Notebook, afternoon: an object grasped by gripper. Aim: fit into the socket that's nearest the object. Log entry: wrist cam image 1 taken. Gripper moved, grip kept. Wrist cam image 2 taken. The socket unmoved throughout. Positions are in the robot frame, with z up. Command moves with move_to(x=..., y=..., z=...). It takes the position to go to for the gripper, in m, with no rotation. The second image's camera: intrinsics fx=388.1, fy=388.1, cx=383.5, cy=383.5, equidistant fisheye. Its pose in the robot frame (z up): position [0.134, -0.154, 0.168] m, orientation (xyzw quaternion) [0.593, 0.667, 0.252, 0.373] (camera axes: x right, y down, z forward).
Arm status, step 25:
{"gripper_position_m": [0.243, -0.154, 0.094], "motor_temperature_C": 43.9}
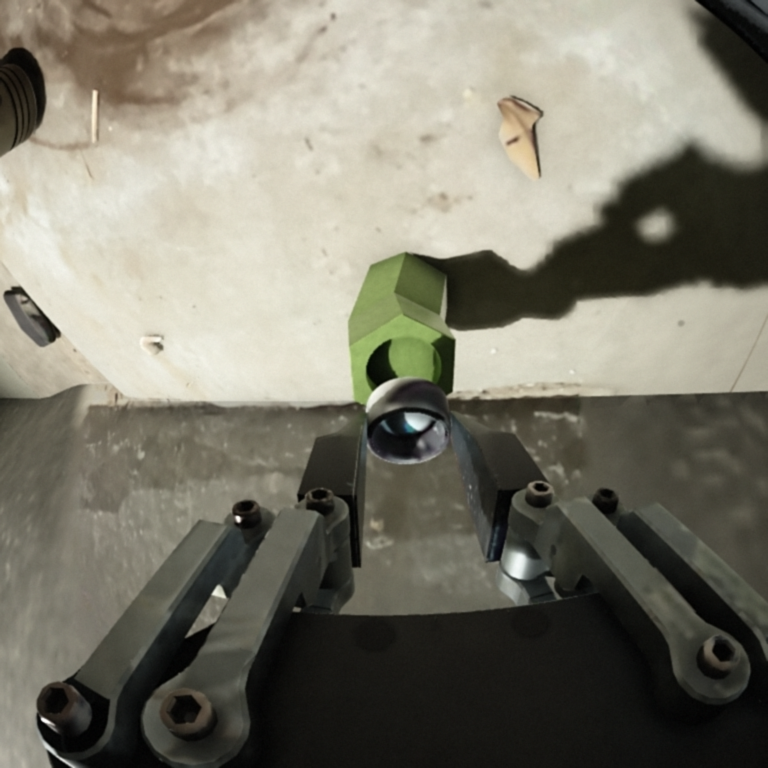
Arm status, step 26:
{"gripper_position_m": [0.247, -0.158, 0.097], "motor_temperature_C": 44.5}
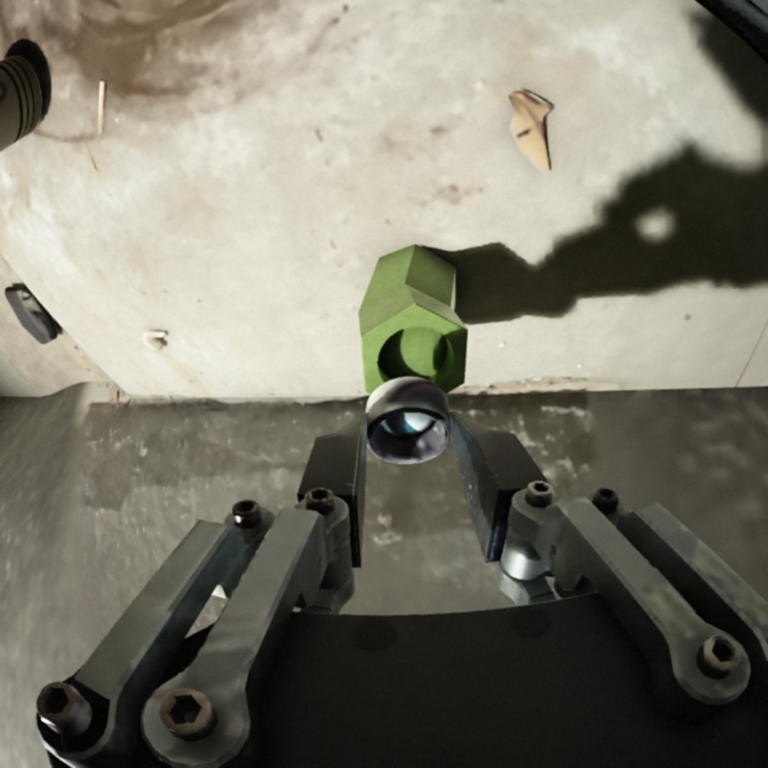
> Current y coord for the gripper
-0.158

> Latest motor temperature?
44.5 C

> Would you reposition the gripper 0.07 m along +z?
move_to(x=0.247, y=-0.158, z=0.167)
